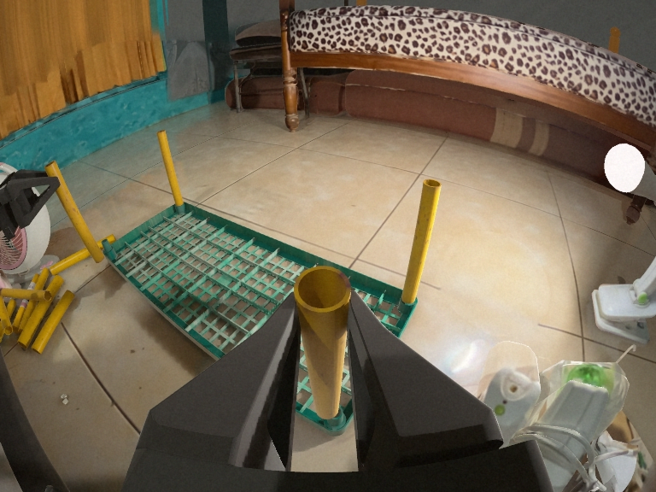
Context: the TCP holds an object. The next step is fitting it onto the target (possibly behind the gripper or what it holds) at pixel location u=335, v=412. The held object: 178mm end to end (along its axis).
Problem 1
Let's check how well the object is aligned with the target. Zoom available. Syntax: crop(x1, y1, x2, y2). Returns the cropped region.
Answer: crop(270, 350, 370, 450)
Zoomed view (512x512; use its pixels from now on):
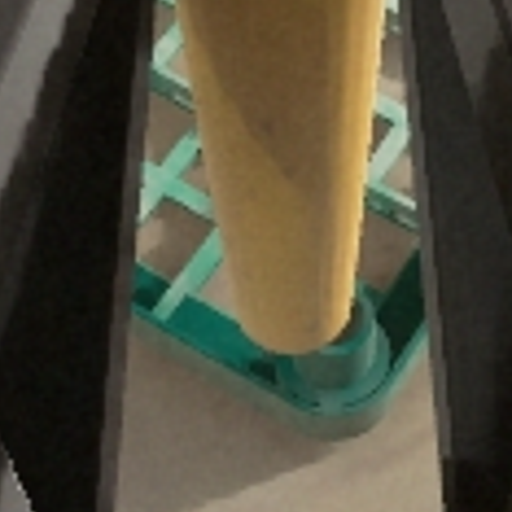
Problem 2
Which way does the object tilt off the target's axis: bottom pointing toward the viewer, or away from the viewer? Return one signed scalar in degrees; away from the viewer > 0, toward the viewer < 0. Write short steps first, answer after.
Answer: Bottom at (292, 299)
50 mm back along its center line: (288, 219)
If it were straight, that would be at (286, 173)
The difference has a component of 45.3 px toward the viewer
At about 6.34 px/mm, that's 45.3 / 6.34 = 7.1 mm
Its rear end leans asin(7.1 / 50) = 8° that way, so its bottom points away from the viewer
Answer: 8
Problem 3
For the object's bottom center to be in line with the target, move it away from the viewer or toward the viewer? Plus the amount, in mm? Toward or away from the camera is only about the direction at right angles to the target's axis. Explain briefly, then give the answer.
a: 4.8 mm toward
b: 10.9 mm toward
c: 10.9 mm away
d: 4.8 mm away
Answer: Bottom at (292, 299), target at (333, 317)
Gap along the axis ≈ 38.5 mm
Pushed straight on, it lands at (295, 370)
Its miss has a component of 51.9 px toward the viewer
Scale that way ≈ 4.76 px/mm
Offset = 51.9 / 4.76 = 10.9 mm
Answer: c
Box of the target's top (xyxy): [292, 281, 374, 355]
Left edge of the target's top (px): (291, 318)
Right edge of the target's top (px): (374, 317)
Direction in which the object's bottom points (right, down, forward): [0.01, 0.69, 0.72]
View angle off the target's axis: 21°
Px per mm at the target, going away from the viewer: 4.7
